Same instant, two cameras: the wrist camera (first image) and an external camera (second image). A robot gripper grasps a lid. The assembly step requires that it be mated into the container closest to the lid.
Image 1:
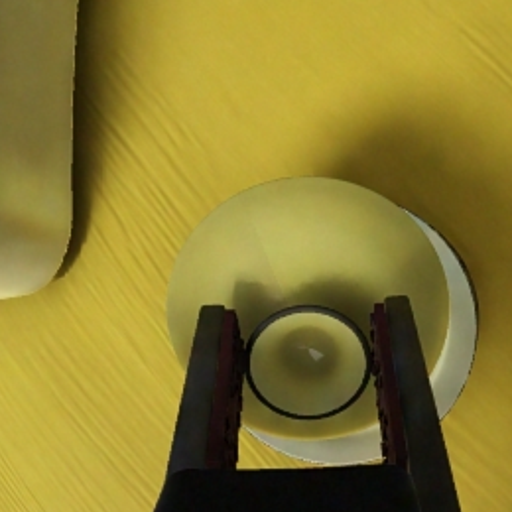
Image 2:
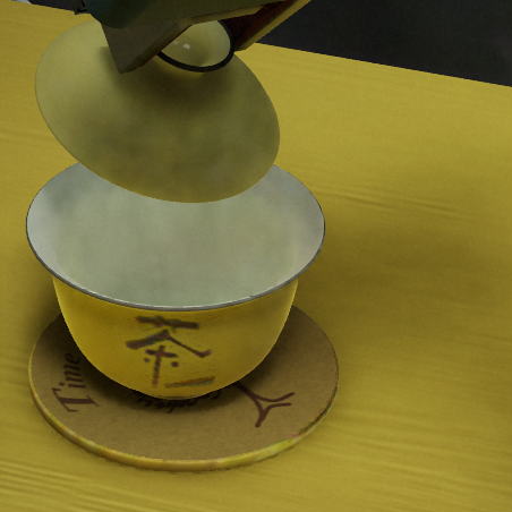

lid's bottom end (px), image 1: [308, 316]
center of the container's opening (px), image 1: [335, 330]
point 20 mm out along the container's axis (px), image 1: [328, 333]
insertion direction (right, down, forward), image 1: [0.14, 0.25, 0.96]
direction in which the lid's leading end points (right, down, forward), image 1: [-0.01, -0.07, 1.00]
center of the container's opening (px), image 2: [176, 222]
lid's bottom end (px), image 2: [158, 110]
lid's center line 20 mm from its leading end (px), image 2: [177, 62]
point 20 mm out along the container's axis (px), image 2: [176, 166]
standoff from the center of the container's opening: 37.7 mm
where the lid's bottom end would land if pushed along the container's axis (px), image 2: [157, 216]
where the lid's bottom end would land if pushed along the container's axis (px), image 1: [325, 313]

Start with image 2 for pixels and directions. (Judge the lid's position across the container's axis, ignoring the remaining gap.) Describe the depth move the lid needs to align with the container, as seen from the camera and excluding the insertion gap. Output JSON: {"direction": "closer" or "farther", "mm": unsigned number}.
{"direction": "closer", "mm": 3.1}

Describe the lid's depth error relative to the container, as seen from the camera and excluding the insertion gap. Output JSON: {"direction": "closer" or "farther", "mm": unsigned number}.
{"direction": "farther", "mm": 3.1}

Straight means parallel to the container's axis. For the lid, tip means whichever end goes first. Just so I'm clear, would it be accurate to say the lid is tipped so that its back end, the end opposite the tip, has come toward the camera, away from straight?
Yes

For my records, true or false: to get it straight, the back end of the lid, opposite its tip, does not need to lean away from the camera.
False

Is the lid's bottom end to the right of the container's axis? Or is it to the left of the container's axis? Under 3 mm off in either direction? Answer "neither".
left

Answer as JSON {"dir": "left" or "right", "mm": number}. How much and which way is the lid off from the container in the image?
{"dir": "left", "mm": 5.6}

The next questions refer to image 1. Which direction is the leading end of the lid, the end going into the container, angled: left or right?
left
